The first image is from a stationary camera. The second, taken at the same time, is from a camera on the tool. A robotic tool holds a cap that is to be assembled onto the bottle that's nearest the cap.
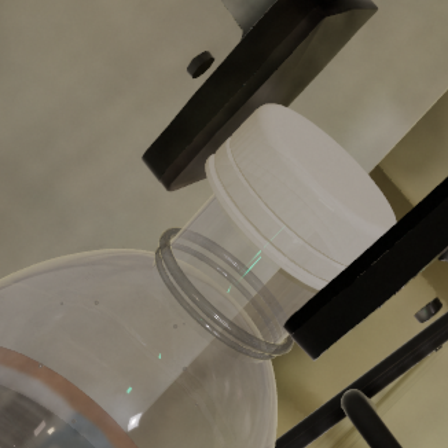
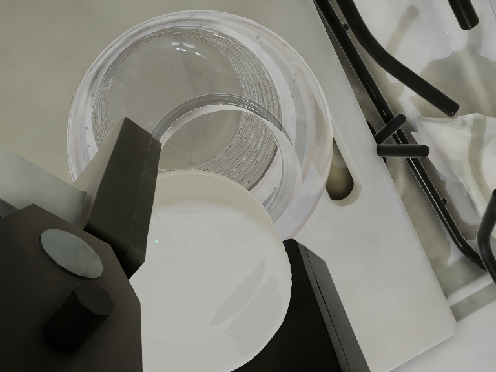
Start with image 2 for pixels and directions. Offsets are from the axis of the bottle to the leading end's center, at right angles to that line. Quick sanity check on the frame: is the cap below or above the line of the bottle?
Below

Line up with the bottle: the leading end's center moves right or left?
Right

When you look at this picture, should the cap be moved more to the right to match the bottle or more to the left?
right

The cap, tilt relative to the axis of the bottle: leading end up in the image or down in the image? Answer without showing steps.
Up
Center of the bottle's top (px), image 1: (230, 285)
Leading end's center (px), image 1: (277, 223)
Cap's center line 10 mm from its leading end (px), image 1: (322, 177)
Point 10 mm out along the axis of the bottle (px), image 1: (270, 242)
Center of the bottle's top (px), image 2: (219, 174)
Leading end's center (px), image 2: (187, 259)
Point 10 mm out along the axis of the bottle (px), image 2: (226, 186)
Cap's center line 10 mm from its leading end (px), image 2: (191, 287)
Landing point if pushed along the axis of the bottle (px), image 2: (182, 229)
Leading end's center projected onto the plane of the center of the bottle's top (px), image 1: (208, 298)

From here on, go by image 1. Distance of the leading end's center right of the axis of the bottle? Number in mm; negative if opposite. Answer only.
-1.3

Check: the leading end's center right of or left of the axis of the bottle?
Left
